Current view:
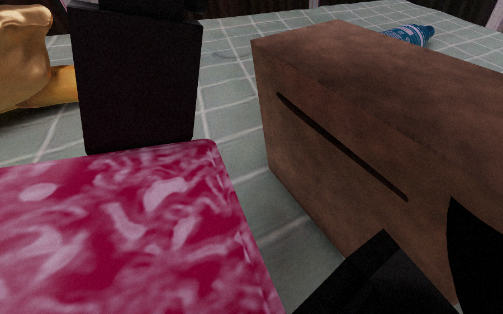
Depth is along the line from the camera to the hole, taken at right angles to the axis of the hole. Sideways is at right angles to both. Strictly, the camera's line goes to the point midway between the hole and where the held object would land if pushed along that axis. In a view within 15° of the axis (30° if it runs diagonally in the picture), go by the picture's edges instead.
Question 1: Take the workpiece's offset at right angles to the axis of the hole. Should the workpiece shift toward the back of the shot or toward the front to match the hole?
Toward the back

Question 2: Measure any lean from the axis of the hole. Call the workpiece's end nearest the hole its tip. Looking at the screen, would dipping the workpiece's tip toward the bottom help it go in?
No

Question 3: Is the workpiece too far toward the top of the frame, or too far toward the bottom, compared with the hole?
Too far toward the bottom

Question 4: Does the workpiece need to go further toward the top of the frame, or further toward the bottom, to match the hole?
Further toward the top

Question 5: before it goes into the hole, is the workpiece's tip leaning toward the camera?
no

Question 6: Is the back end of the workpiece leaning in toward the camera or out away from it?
toward

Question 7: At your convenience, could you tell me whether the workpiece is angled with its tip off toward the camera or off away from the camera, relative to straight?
Away
